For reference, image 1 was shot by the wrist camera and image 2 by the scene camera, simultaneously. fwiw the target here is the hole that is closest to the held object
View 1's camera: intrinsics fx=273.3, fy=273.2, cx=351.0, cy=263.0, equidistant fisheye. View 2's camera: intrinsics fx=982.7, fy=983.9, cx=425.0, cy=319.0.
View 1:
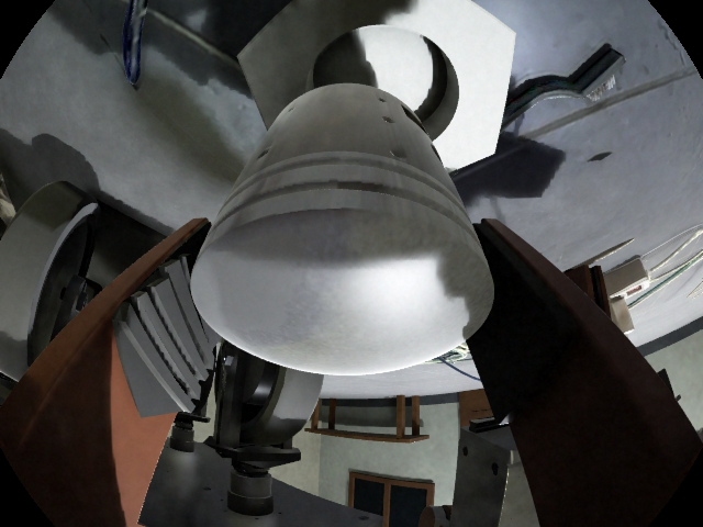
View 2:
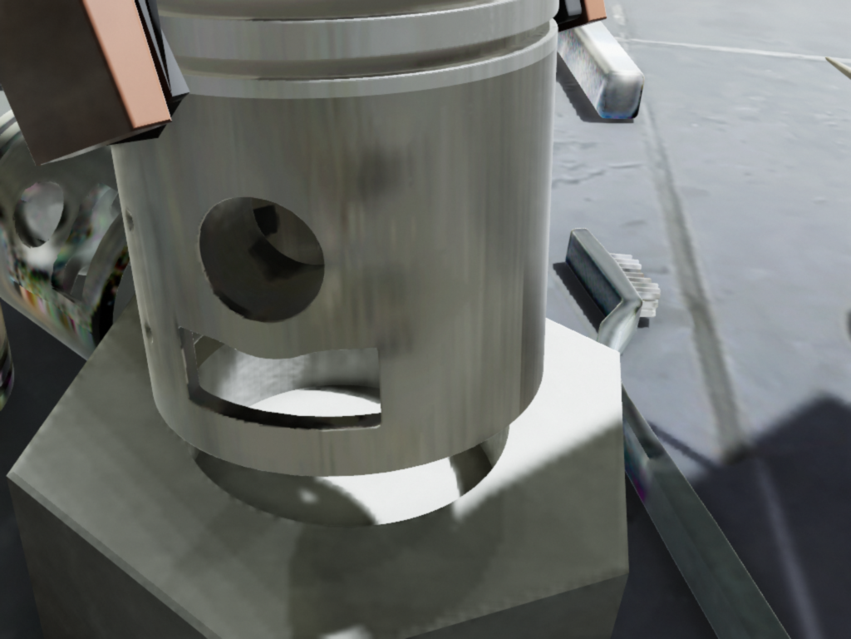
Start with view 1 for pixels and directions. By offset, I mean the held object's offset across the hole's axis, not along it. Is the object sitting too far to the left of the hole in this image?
Yes
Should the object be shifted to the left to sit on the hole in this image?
No
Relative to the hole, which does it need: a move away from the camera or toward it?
toward
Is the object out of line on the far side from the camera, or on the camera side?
On the far side from the camera, 14 mm.
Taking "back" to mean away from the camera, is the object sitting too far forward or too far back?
too far back
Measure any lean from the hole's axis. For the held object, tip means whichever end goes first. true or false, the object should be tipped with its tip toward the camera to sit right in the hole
true
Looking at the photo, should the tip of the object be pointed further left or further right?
It should be pointed further right.
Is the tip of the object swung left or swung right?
It's swung left.
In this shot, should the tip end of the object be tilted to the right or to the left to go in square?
It should be tilted to the right.
